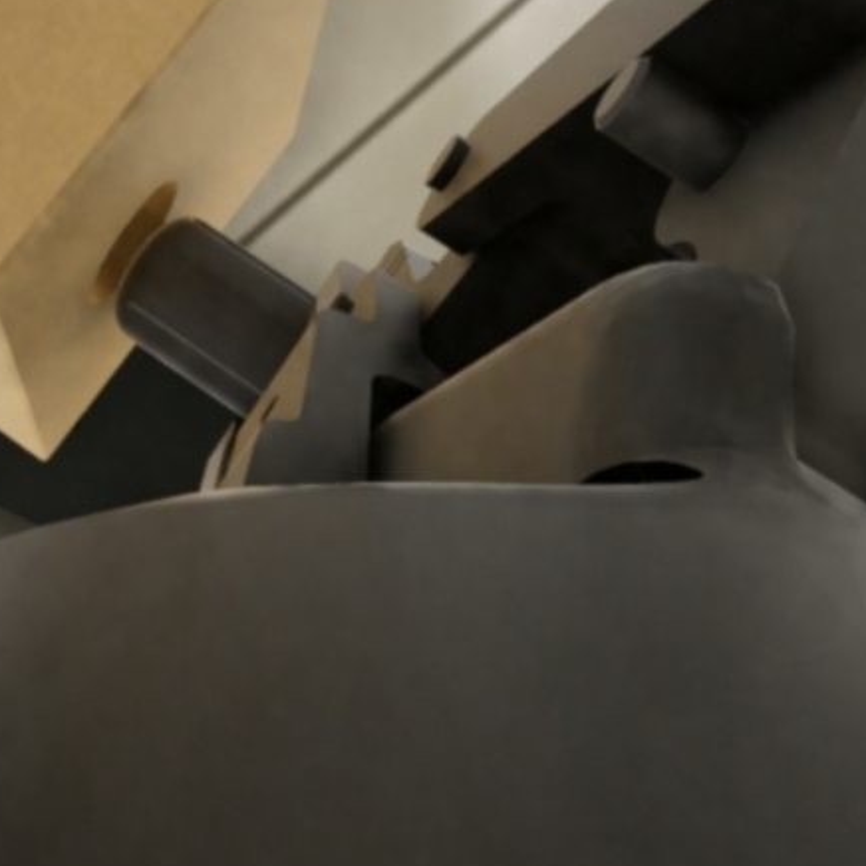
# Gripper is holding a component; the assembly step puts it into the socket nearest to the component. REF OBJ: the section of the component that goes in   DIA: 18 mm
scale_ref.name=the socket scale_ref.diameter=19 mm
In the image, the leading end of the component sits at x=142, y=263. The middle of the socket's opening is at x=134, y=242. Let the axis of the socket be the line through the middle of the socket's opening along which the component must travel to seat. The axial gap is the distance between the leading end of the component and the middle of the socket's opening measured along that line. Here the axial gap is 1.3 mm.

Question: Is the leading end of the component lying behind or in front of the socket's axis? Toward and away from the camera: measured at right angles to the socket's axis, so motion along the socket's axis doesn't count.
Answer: behind
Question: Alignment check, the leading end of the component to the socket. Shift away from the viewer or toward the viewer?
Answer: toward
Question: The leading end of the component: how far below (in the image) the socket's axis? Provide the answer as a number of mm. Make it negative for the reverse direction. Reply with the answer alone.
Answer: +1.6
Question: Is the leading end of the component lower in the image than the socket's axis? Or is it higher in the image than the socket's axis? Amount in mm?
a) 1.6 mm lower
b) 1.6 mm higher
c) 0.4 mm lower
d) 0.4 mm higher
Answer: a
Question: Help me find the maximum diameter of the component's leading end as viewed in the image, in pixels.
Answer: 124 px
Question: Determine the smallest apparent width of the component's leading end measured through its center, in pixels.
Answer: 27 px
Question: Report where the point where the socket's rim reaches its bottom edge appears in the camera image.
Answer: x=91, y=304
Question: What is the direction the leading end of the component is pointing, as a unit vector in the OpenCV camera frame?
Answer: [-0.82, -0.57, 0.11]
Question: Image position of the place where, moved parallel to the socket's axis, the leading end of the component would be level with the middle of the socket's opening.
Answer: x=133, y=257
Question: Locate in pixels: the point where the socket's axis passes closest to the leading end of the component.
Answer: x=142, y=248
